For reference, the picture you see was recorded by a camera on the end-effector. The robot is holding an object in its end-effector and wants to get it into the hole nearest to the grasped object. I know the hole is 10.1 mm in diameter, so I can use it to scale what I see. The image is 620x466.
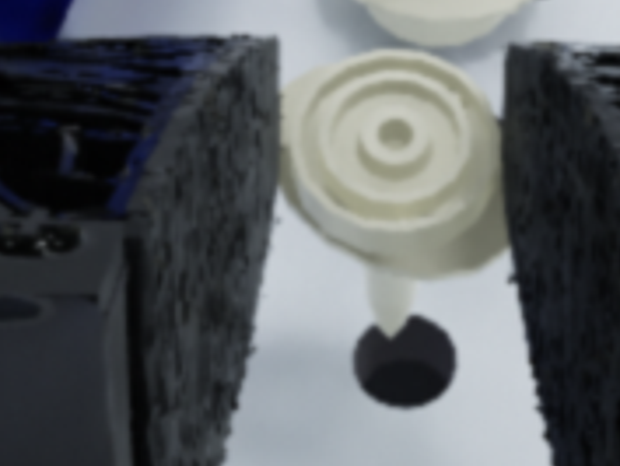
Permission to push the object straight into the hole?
Yes. It's lined up and straight, so push it straight in.
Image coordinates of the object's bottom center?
(389, 338)
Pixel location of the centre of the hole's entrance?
(405, 360)
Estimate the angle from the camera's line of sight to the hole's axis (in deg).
24°
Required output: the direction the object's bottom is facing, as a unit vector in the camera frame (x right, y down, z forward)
[-0.02, 0.40, 0.92]
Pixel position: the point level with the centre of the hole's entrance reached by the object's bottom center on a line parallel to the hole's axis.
(389, 345)
